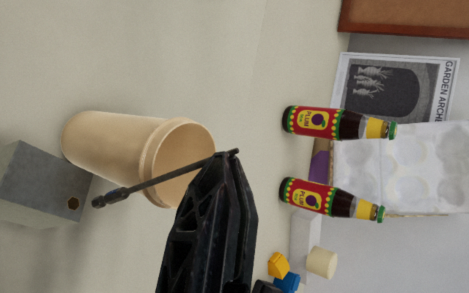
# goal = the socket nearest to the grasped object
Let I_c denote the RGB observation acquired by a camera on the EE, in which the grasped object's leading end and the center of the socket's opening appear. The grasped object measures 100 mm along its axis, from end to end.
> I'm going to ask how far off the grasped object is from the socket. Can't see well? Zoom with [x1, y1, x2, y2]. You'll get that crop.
[60, 150, 160, 250]
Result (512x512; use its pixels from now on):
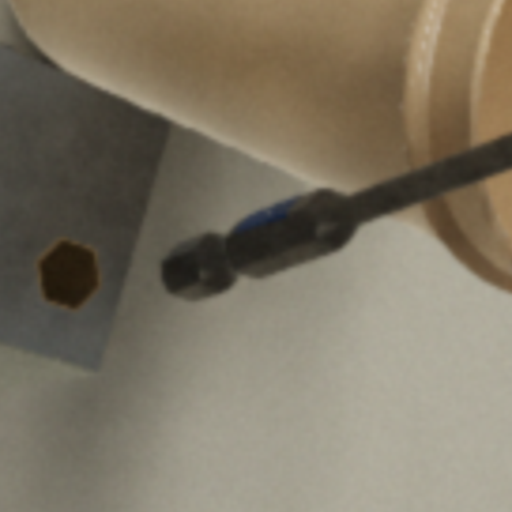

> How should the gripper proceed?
Swing the grasped object's tail end 6° toward the bottom of the picture, pivoting on its leading end. Move the grasped object 2.6 mm toward the top of the picture and 4.0 mm toward the viewer. Then slide it straight in.

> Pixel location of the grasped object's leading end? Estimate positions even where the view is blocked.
[182, 274]

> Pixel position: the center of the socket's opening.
[69, 274]

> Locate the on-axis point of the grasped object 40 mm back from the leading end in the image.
[428, 181]

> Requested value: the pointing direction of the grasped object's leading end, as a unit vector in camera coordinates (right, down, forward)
[-0.84, 0.32, 0.43]

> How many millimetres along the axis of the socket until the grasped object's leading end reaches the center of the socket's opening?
13.6 mm

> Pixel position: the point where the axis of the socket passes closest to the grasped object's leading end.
[148, 257]

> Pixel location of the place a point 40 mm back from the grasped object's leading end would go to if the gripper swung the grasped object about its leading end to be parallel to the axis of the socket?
[445, 222]

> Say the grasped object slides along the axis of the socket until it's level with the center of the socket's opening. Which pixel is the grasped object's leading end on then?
[103, 290]
